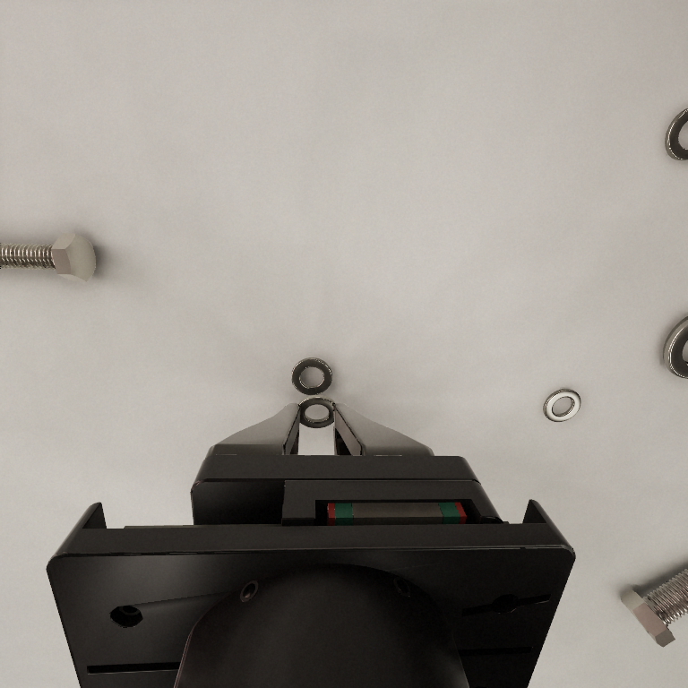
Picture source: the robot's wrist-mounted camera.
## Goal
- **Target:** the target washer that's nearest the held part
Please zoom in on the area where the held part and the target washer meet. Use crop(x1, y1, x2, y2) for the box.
crop(250, 330, 380, 460)
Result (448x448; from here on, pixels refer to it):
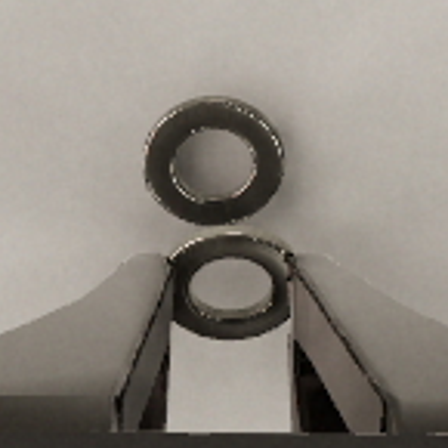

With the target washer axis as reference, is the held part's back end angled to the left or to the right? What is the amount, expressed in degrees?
1° left

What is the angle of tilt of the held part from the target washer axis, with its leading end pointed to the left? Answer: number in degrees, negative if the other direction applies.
-1

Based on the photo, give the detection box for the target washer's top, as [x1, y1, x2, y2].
[142, 101, 285, 228]

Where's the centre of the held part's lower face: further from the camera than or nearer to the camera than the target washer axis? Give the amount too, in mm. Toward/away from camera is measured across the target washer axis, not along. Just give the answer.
11.0 mm further

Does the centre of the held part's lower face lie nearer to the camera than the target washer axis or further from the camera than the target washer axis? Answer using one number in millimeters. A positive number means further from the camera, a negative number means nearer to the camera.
11.0

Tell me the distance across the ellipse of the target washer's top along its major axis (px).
143

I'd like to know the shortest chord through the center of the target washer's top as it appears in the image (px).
126

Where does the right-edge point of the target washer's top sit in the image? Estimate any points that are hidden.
(285,164)

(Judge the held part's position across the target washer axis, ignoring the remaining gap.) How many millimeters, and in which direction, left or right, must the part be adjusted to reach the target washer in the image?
2.1 mm, left

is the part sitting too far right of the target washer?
yes

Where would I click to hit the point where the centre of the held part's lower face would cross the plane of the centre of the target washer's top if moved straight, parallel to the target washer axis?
(230,235)

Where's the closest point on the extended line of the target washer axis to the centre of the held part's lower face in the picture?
(214,207)

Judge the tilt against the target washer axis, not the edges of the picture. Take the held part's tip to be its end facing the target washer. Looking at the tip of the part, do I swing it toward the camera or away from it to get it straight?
Away

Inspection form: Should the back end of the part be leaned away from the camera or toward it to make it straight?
The back end should be leaned 12° toward the camera.

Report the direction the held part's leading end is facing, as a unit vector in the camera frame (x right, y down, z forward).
[-0.06, -0.56, 0.82]

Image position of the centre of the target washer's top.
(213,165)

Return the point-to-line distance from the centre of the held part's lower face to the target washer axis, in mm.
11.2
